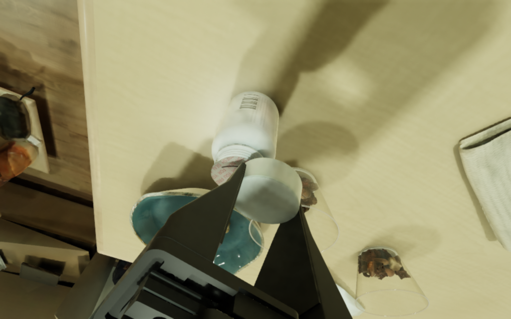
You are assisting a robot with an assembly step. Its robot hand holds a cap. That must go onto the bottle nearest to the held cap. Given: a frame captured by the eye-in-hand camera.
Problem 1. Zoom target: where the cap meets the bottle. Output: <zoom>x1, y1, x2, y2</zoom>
<zoom>200, 70, 410, 280</zoom>
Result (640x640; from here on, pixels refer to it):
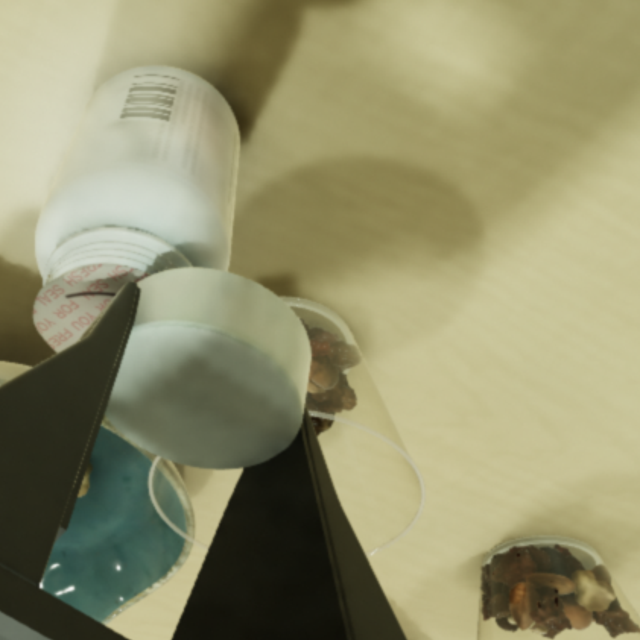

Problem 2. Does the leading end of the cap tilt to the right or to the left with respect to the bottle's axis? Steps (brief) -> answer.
Leading end at x=209, y=345
10 mm back along its center line: x=200, y=378
If it were straight, that would be at x=205, y=379
The difference has a component of 5.7 px to the left
At about 4.75 px/mm, that's 5.7 / 4.75 = 1.2 mm
Its tail end leans asin(1.2 / 10) = 7° that way, so its leading end points to the right
So: right

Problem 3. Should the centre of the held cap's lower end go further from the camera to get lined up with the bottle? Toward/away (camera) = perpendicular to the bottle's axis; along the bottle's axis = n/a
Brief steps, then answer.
Leading end at x=209, y=345, bottle at x=113, y=328
Gap along the axis ≈ 5.3 mm
Pushed straight on, it lands at x=211, y=328
Its miss has a component of 16.7 px nearer to the camera
Scale that way ≈ 3.08 px/mm
Offset = 16.7 / 3.08 = 5.4 mm
So: yes

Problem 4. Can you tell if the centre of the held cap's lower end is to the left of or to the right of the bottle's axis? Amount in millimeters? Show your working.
Leading end at x=209, y=345, bottle at x=113, y=328
Gap along the axis ≈ 5.3 mm
Pushed straight on, it lands at x=211, y=328
Its miss has a component of 96.4 px to the right
Scale that way ≈ 4.37 px/mm
Offset = 96.4 / 4.37 = 22.1 mm
So: 22.1 mm right

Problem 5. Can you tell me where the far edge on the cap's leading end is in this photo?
x=194, y=408

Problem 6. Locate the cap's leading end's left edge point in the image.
x=113, y=319

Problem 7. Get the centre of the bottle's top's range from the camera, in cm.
17.2 cm

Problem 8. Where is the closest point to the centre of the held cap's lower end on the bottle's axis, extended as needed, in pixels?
x=109, y=344
